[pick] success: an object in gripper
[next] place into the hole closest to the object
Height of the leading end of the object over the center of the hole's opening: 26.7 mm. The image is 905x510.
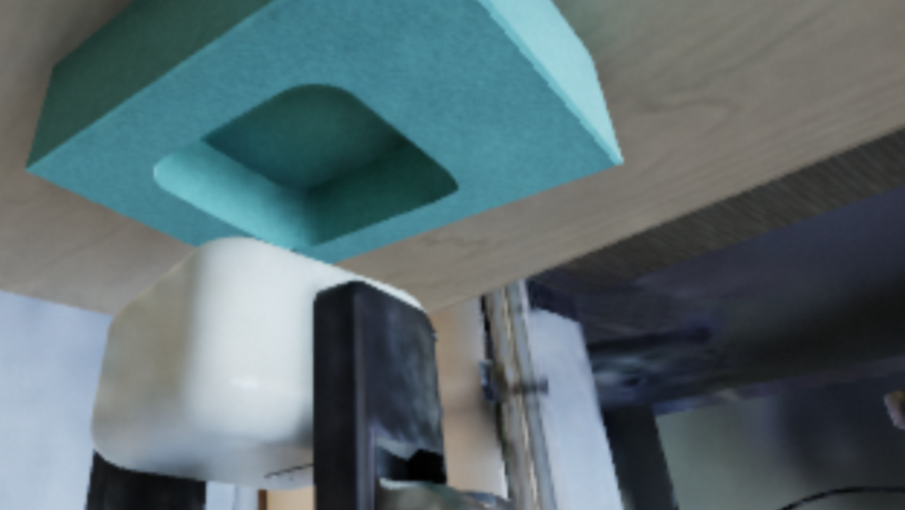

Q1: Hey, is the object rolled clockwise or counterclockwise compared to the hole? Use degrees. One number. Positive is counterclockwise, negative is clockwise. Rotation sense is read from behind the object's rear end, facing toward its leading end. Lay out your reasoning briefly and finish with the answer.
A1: Across its leading end, its midline runs from [165, 267] to [351, 324]
Matched to the hole, that would run from [181, 258] to [334, 330]
So it's rolled about 14° counterclockwise
So: 14

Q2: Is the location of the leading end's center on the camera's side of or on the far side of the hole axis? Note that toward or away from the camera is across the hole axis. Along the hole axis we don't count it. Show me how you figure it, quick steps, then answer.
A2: Leading end at [265, 298], hole at [304, 182]
Gap along the axis ≈ 26.7 mm
Pushed straight in, it lands at [270, 175]
Its miss has a component of 6.1 px towards the camera
Scale that way ≈ 2.59 px/mm
Offset = 6.1 / 2.59 = 2.4 mm
So: camera's side

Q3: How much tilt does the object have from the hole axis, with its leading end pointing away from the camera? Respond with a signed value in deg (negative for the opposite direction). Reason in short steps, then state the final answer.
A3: Leading end at [265, 298]
20 mm back along its center line: [259, 410]
If it were straight, that would be at [261, 411]
The difference has a component of 0.9 px towards the camera
At about 1.41 px/mm, that's 0.9 / 1.41 = 0.6 mm
Its rear end leans asin(0.6 / 20) = 2° that way, so its leading end points away from the camera
So: 2

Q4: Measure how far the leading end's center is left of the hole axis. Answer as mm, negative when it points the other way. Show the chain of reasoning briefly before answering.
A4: Leading end at [265, 298], hole at [304, 182]
Gap along the axis ≈ 26.7 mm
Pushed straight in, it lands at [270, 175]
Its miss has a component of 33.8 px left
Scale that way ≈ 4.87 px/mm
Offset = 33.8 / 4.87 = 6.9 mm
So: 6.9

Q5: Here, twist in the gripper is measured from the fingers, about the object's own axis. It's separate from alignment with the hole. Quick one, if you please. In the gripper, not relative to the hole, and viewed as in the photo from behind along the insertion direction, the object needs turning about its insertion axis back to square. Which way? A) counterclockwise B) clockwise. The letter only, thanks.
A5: B

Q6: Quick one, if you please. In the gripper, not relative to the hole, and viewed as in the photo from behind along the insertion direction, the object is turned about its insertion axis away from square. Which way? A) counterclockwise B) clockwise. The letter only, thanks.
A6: A

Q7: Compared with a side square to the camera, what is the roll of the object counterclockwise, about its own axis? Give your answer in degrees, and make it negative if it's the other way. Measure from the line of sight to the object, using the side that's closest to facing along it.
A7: -32
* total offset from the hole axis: 7.3 mm
